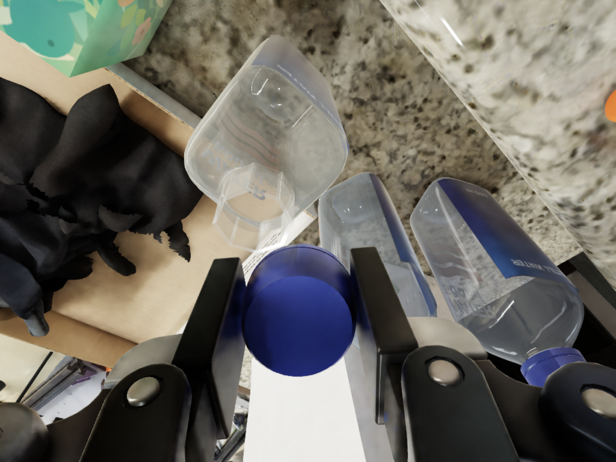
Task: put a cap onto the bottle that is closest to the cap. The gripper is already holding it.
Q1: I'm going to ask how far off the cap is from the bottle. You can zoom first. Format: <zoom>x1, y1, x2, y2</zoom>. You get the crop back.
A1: <zoom>180, 170, 450, 440</zoom>
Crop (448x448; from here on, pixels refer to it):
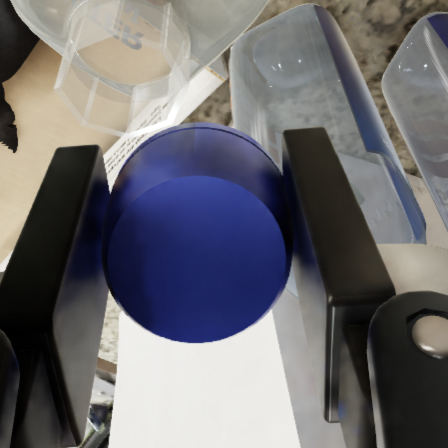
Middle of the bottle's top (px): (121, 87)
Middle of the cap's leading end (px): (199, 207)
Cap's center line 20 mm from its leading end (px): (196, 257)
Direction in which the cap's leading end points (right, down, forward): [0.00, -0.16, 0.99]
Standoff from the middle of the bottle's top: 19.3 mm
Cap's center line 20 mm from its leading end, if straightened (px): (199, 308)
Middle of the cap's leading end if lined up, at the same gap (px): (108, 156)
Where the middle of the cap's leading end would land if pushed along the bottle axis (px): (199, 136)

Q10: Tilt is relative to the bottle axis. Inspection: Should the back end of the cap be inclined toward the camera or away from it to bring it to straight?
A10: The back end should be inclined 27° away from the camera.

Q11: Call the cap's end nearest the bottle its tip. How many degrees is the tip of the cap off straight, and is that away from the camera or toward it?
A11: 27°, away from the camera

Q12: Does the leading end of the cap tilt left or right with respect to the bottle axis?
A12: Right

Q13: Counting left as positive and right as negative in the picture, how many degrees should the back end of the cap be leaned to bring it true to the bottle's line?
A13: -4°

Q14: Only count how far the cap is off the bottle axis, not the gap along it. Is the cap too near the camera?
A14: No

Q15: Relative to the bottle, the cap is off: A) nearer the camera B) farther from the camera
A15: B

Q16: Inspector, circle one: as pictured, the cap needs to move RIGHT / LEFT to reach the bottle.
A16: Left
